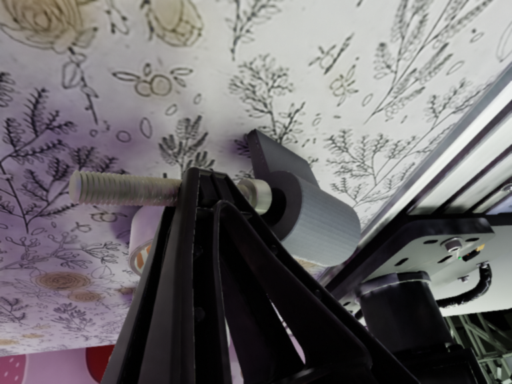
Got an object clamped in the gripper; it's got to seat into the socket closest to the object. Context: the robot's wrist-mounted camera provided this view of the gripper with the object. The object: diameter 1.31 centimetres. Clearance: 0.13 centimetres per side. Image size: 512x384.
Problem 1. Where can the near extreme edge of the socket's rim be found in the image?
[284, 213]
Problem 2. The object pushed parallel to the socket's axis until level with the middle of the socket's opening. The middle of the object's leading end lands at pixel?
[268, 201]
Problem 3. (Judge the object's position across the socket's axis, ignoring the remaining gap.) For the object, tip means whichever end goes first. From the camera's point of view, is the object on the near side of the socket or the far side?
The far side.
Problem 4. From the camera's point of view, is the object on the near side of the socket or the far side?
The far side.
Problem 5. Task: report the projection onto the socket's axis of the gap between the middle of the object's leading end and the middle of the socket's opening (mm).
4.4 mm
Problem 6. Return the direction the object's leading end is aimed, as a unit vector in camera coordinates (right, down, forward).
[0.71, 0.05, 0.70]
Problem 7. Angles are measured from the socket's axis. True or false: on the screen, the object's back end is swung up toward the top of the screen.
False
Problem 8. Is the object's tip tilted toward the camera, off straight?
No.
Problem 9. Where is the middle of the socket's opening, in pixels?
[270, 207]
